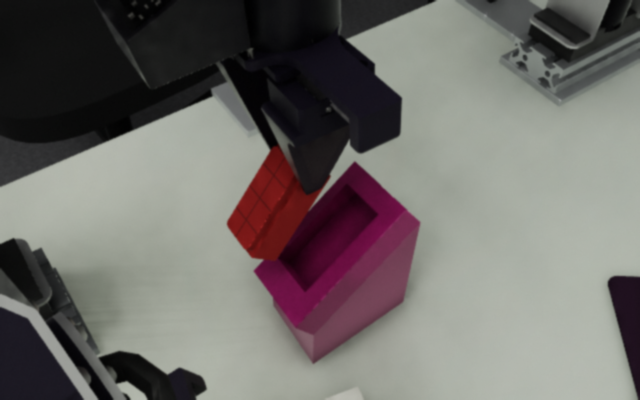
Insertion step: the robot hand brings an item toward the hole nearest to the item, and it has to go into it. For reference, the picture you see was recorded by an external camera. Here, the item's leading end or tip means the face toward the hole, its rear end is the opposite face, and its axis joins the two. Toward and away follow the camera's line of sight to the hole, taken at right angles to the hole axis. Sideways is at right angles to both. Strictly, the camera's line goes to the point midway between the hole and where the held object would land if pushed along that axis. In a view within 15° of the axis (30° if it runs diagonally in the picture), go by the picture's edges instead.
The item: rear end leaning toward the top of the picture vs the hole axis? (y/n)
No
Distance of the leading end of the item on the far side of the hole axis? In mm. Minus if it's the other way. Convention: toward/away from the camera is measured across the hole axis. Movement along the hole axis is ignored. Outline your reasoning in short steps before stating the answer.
Leading end at [288, 204], hole at [326, 236]
Gap along the axis ≈ 31.0 mm
Pushed straight in, it lands at [315, 221]
Its miss has a component of 17.6 px further from the camera
Scale that way ≈ 1.27 px/mm
Offset = 17.6 / 1.27 = 13.9 mm
Answer: 13.9
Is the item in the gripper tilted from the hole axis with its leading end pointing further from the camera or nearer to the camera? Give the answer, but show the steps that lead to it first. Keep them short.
Leading end at [288, 204]
20 mm back along its center line: [264, 198]
If it were straight, that would be at [270, 191]
The difference has a component of 1.2 px further from the camera
At about 1.28 px/mm, that's 1.2 / 1.28 = 0.9 mm
Its rear end leans asin(0.9 / 20) = 3° that way, so its leading end points nearer to the camera
Answer: Nearer
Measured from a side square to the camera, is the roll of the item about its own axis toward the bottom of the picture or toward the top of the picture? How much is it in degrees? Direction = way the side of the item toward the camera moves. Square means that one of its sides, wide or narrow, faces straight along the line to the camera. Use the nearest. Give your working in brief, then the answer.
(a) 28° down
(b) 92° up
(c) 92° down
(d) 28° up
Across its leading end, its midline runs from [262, 245] to [316, 161]
Square to the camera, that would run from [277, 255] to [300, 152]
So it's rolled about 28° toward the bottom of the picture
Answer: a
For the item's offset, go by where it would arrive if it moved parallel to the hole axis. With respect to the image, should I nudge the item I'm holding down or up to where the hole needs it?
down
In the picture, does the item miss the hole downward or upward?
It misses upward in the picture.
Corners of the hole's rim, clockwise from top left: [346, 183], [378, 214], [305, 292], [277, 258]
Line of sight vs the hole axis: 36°
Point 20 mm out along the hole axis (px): [309, 226]
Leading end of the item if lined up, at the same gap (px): [300, 219]
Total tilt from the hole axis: 15°
